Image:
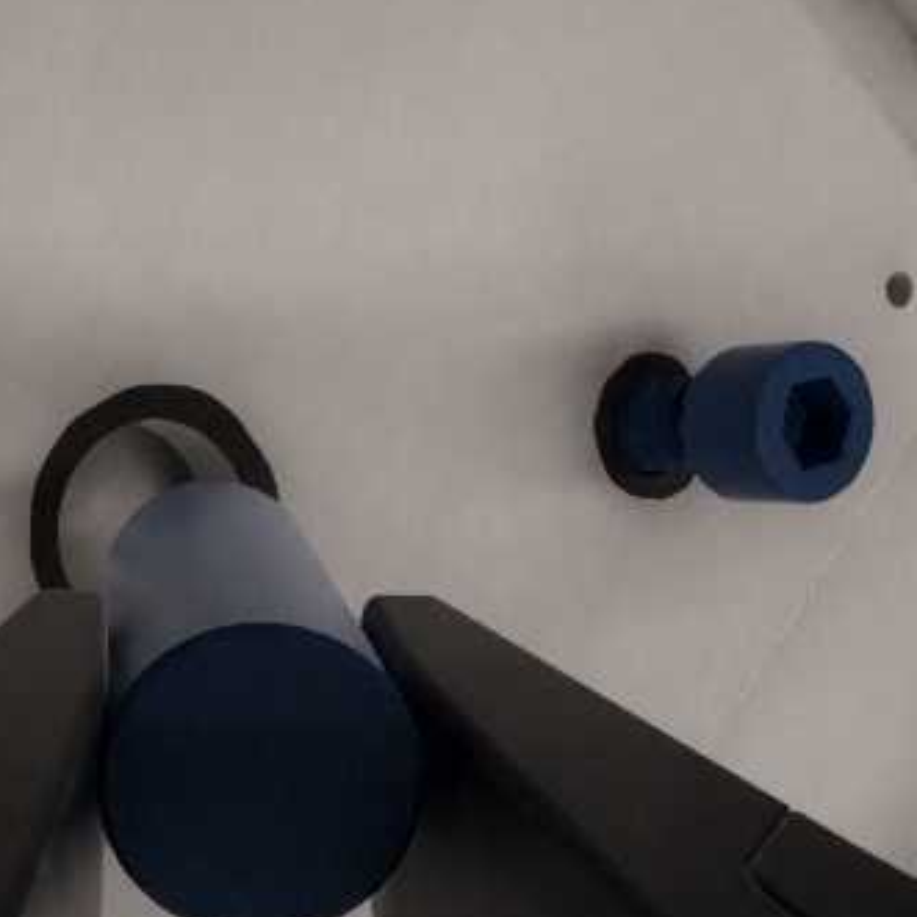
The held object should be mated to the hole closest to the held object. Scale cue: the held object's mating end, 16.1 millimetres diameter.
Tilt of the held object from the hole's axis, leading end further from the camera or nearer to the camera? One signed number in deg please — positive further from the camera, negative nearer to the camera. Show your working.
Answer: Leading end at x=210, y=586
30 mm back along its center line: x=234, y=682
If it were straight, that would be at x=457, y=619
The difference has a component of 182.2 px nearer to the camera
At about 14.19 px/mm, that's 182.2 / 14.19 = 12.8 mm
Its back end leans asin(12.8 / 30) = 25° that way, so its leading end points further from the camera
Answer: 25

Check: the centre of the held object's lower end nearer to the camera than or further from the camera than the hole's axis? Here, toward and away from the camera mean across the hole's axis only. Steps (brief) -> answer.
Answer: Leading end at x=210, y=586, hole at x=158, y=529
Gap along the axis ≈ 6.4 mm
Pushed straight in, it lands at x=169, y=580
Its miss has a component of 16.6 px further from the camera
Scale that way ≈ 11.42 px/mm
Offset = 16.6 / 11.42 = 1.5 mm
Answer: Further
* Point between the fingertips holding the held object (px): x=205, y=675
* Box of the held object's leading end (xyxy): [103, 480, 318, 690]
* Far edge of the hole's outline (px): x=254, y=540
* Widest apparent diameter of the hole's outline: 222 px
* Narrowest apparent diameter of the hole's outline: 195 px
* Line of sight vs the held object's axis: 11°
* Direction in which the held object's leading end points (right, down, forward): [0.05, -0.19, 0.98]
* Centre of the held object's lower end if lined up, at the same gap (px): x=199, y=533
